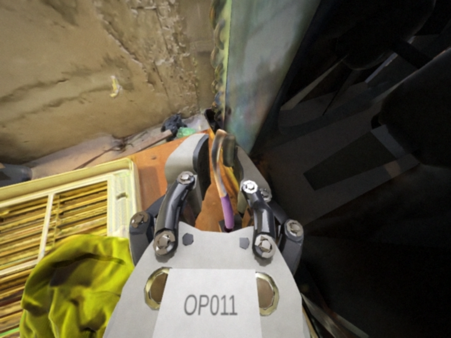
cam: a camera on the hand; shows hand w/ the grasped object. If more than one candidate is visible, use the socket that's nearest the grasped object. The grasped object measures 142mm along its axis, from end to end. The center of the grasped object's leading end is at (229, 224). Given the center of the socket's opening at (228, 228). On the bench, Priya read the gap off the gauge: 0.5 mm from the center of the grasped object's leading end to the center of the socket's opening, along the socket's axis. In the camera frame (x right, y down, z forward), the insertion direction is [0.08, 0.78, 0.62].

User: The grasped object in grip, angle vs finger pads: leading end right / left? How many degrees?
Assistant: right, 7°
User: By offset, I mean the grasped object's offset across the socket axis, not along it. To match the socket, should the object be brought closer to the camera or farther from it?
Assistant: Closer
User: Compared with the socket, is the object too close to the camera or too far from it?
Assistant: Too far
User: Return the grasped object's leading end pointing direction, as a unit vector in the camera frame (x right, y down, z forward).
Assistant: [0.08, 0.79, 0.60]
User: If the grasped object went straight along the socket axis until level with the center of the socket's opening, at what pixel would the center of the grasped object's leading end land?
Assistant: (229, 225)
